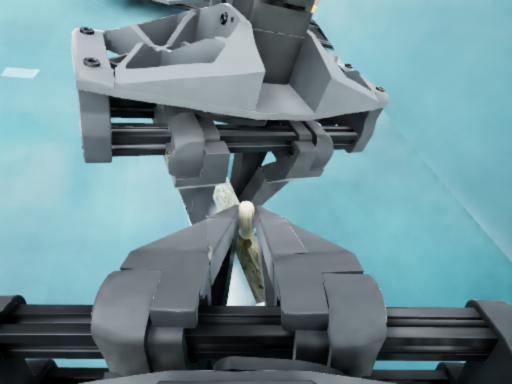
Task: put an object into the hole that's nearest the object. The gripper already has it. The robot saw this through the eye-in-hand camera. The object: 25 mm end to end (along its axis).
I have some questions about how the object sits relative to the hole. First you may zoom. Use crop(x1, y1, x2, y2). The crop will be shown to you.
crop(220, 190, 320, 290)
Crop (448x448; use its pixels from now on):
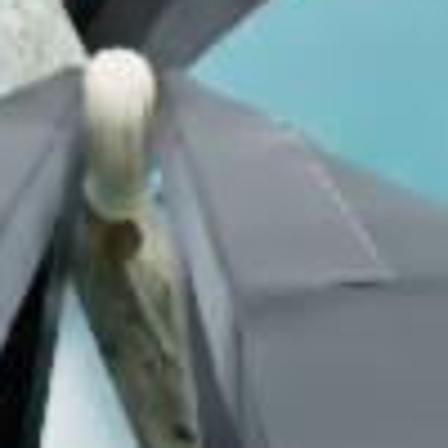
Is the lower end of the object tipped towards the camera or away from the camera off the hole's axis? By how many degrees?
Away, 7°
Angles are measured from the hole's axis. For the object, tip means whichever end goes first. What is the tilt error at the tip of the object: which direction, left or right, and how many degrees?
Right, 14°
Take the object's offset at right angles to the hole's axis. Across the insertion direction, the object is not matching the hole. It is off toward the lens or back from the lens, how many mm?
Back from the lens, 1.7 mm.
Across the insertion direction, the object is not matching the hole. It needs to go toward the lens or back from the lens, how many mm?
Toward the lens, 1.7 mm.
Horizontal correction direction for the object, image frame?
right
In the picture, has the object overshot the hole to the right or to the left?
It has overshot to the left.
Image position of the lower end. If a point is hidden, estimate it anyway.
(119, 202)
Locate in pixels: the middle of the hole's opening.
(113, 235)
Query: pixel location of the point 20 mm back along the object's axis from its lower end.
(118, 94)
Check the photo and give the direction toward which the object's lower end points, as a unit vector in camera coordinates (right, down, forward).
[-0.02, 0.70, 0.71]
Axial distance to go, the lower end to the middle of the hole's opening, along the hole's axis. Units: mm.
4.3 mm
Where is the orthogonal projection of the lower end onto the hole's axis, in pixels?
(122, 215)
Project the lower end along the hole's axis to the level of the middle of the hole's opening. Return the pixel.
(110, 222)
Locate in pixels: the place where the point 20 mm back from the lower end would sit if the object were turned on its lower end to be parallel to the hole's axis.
(166, 95)
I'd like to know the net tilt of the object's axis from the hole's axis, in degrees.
16°
